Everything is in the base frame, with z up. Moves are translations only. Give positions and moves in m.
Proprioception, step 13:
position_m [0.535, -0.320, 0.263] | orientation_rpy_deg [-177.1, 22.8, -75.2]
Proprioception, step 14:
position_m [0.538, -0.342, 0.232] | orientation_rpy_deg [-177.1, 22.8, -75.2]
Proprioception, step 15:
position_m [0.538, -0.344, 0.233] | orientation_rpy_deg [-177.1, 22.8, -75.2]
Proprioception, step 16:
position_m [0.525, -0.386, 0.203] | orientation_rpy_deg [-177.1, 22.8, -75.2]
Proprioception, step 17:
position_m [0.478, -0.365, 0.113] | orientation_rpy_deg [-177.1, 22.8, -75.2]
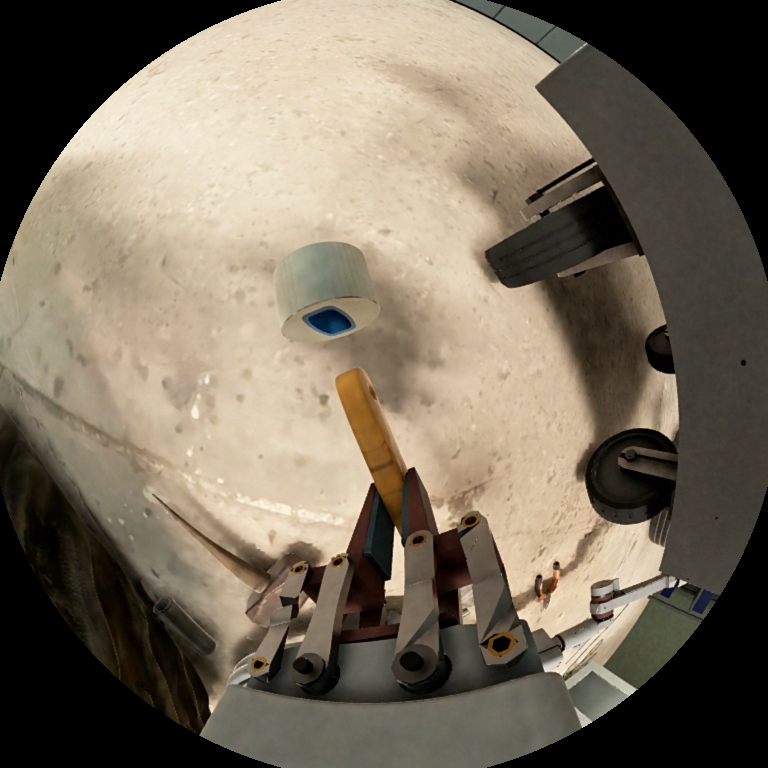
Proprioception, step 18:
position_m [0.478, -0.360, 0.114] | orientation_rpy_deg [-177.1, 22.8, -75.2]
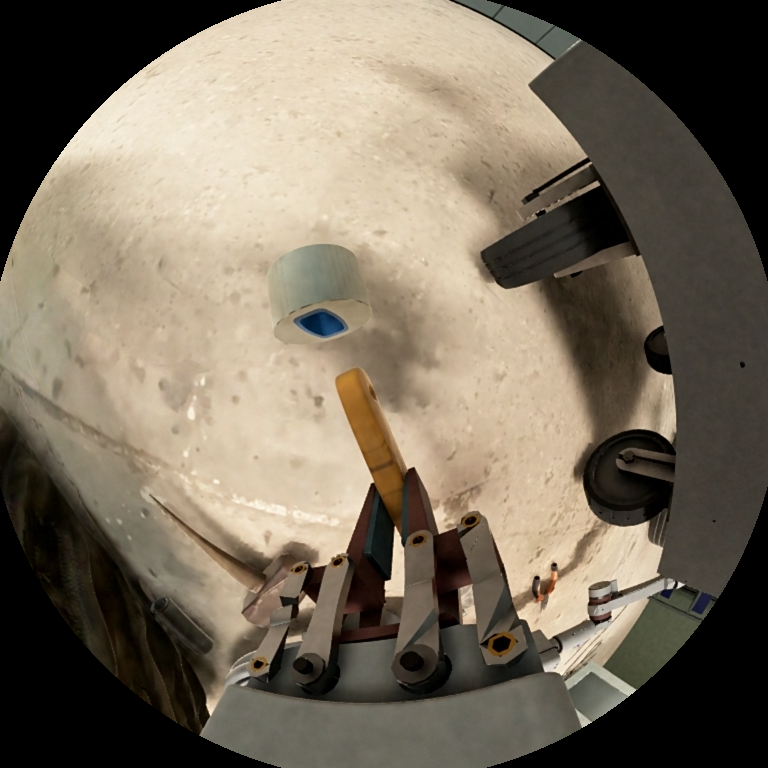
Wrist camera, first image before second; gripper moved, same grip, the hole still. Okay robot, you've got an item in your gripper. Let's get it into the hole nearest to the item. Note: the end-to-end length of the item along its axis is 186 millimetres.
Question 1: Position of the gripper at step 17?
[0.478, -0.365, 0.113]
